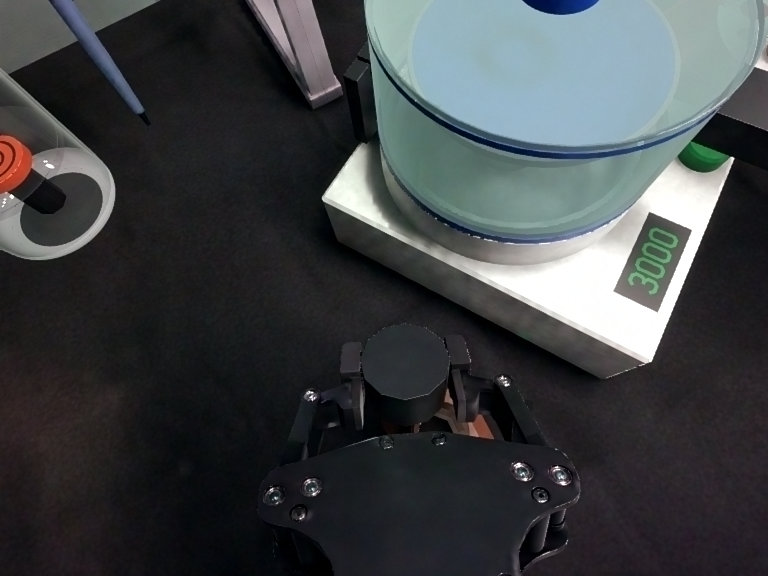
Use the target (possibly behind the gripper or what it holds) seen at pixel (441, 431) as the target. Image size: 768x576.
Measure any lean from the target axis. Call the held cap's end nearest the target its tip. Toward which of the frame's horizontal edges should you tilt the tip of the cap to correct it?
Toward the top edge

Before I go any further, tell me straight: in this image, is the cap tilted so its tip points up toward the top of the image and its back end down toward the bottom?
No

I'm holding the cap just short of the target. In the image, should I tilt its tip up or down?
Up

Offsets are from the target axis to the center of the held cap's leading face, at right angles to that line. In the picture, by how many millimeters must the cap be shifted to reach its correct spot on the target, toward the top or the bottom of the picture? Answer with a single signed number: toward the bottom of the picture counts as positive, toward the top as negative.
+17.1 mm

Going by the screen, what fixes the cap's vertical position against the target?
Bring it lower

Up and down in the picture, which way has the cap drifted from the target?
Up

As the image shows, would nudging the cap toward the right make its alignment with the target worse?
No

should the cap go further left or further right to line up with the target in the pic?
further right

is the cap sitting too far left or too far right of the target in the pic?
too far left
